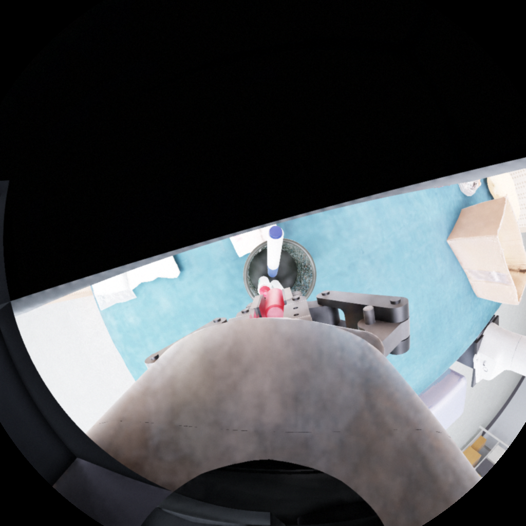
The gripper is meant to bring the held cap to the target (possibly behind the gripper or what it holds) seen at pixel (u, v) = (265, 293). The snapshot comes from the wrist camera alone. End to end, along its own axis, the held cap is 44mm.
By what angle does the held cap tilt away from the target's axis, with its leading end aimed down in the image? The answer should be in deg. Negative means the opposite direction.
-6.6
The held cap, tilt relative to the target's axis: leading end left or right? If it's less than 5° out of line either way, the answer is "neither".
right
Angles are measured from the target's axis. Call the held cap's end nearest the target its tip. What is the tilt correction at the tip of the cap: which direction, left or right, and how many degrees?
Left, 6.0°
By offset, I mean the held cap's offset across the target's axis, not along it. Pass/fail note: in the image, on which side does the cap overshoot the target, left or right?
Right
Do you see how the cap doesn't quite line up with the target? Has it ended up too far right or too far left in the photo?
It's ended up too far right.
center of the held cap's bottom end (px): (275, 297)
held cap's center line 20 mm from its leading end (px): (275, 304)
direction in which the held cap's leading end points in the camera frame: [0.06, -0.12, 0.99]
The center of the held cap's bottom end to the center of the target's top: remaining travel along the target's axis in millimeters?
Unclear from nearly end-on: roughly 8 to 31 mm. A look from the side would help.
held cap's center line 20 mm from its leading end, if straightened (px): (278, 301)
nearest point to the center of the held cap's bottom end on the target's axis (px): (267, 297)
